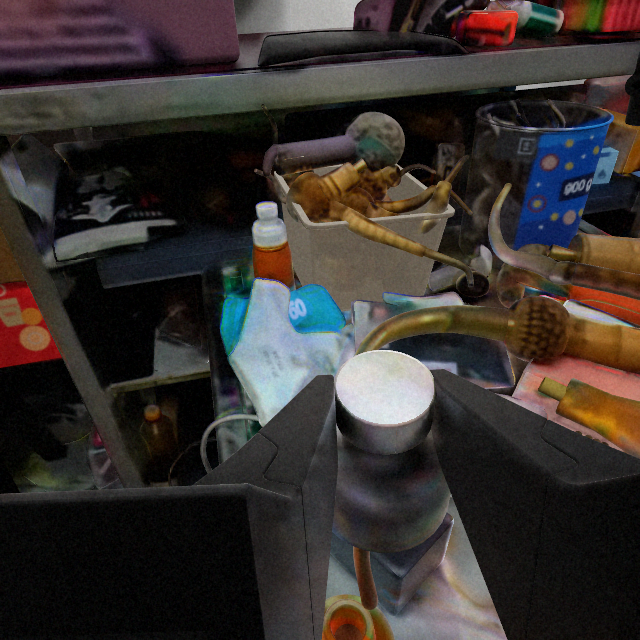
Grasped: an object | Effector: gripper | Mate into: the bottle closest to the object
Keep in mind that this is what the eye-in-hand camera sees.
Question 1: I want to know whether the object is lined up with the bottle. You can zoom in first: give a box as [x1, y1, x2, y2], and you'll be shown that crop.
[300, 490, 450, 640]
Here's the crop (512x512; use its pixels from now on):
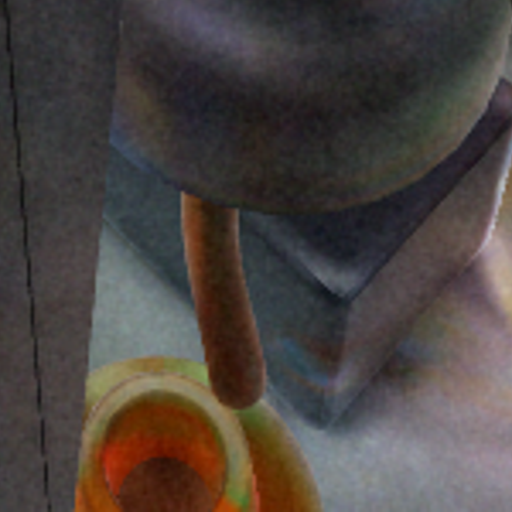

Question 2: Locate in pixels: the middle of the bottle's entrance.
[164, 458]

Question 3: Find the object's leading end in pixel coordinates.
[237, 379]

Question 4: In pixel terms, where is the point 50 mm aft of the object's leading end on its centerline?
[244, 184]

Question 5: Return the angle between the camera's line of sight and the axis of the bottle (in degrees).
21 deg

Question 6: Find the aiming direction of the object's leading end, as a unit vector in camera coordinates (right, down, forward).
[0.05, 0.76, 0.64]

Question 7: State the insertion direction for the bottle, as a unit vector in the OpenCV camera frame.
[0.04, 0.81, 0.58]

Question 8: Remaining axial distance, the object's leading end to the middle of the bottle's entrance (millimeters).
13 mm

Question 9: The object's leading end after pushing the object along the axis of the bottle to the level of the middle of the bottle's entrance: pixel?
[234, 430]

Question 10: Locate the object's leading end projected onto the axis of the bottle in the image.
[163, 409]

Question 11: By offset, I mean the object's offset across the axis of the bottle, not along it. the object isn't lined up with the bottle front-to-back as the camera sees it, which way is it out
back, away from the camera

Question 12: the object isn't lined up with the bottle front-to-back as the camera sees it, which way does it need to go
forward, toward the camera

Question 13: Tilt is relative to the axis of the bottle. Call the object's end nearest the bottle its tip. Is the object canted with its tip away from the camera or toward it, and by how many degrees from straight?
Tip away from the camera, 5°

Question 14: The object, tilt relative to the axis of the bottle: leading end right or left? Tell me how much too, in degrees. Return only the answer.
0 deg

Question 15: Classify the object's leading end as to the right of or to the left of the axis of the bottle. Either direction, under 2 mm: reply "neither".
Right

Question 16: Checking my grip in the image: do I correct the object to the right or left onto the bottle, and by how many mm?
Left, 8 mm
